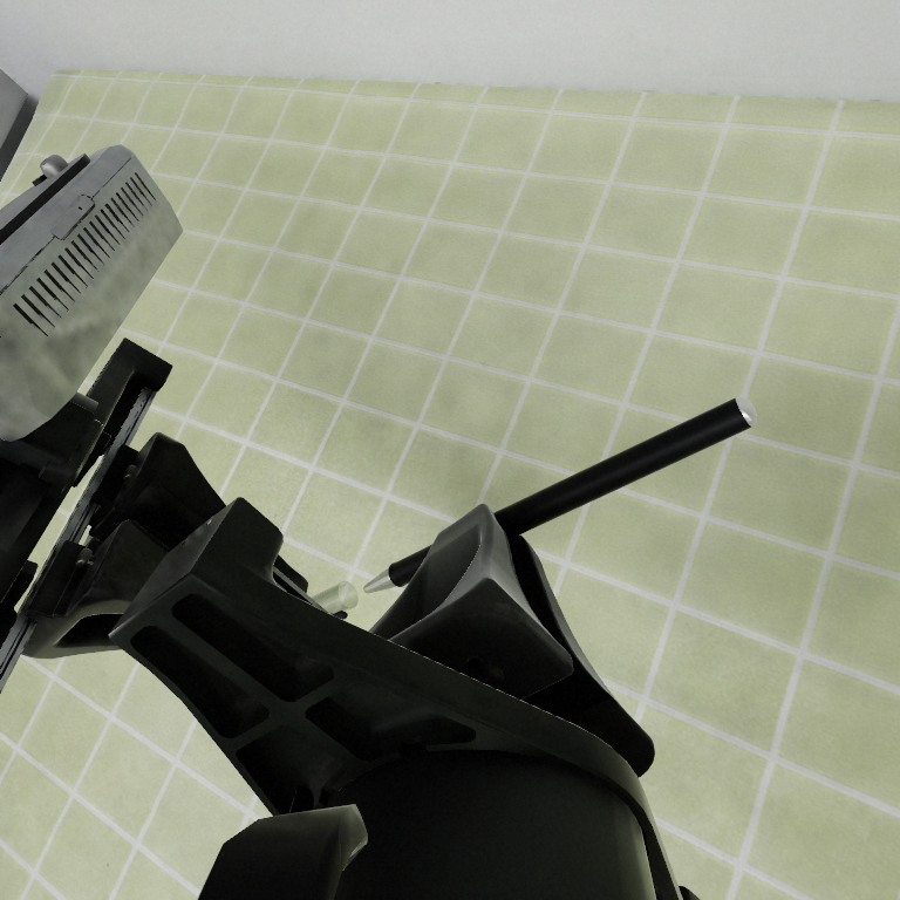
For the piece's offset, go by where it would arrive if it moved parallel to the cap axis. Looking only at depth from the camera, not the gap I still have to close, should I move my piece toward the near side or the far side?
Toward the near side.
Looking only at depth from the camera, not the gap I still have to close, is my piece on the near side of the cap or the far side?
It's on the far side.
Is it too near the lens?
No
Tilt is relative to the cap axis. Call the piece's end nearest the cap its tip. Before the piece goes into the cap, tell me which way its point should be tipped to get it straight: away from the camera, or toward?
Toward
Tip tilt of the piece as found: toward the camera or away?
As found, the tip is tilted 5° away from the camera.
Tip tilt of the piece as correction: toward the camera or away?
As correction, the tip should be tilted 5° toward the camera.
